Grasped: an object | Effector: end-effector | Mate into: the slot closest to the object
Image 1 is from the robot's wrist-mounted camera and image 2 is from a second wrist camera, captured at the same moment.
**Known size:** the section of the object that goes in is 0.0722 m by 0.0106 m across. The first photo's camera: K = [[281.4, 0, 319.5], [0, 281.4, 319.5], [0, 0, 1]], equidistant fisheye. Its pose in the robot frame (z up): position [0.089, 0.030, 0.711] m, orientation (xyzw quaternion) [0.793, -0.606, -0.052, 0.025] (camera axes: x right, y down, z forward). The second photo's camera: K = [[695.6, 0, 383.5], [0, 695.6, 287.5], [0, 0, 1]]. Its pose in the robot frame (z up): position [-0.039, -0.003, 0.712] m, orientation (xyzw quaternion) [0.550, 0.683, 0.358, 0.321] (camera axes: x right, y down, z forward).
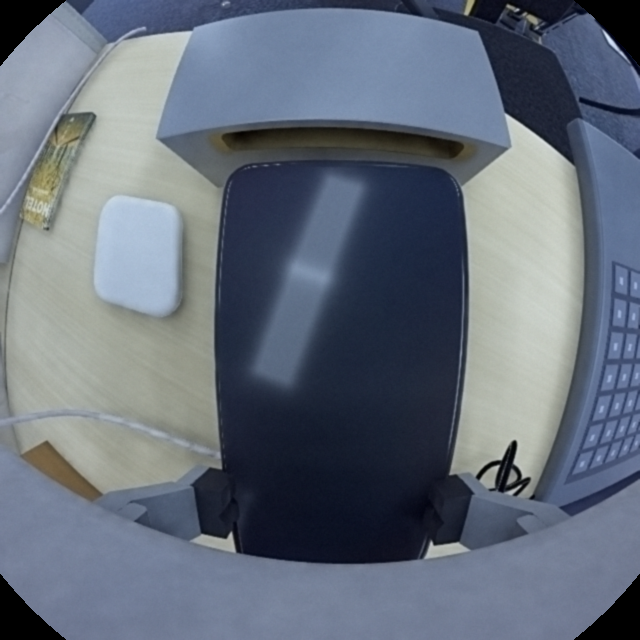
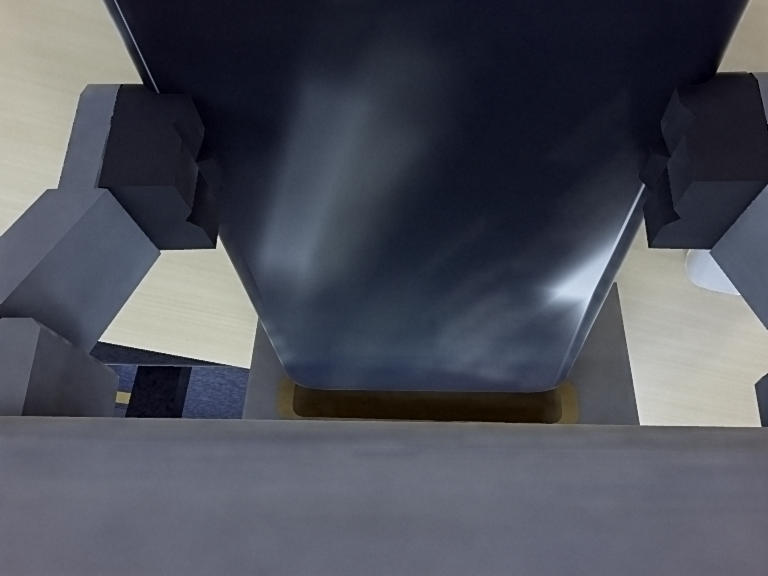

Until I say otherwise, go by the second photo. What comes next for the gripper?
Swing the object's rear end 5° farther from the camera, pivoting on its leading end. Shift the object 4 mm closer to the camera. Then guide it straight in.
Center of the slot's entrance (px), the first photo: [343, 137]
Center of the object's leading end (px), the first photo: [343, 164]
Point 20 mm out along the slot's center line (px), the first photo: [341, 197]
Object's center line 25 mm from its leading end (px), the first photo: [343, 241]
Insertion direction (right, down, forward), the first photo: [0.04, -0.99, -0.10]
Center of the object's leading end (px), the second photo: [425, 375]
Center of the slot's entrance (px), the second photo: [426, 399]
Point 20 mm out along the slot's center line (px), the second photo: [427, 367]
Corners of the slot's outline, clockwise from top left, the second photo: [295, 375], [559, 382], [563, 424], [290, 416]
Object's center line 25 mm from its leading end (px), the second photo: [425, 337]
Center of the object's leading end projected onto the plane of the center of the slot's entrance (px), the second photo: [425, 387]
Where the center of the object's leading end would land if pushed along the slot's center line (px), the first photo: [344, 143]
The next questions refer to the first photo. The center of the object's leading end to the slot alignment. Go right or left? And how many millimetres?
0 mm
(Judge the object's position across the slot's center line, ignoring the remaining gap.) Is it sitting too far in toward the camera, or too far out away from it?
Too far out away from it
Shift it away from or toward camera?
Toward
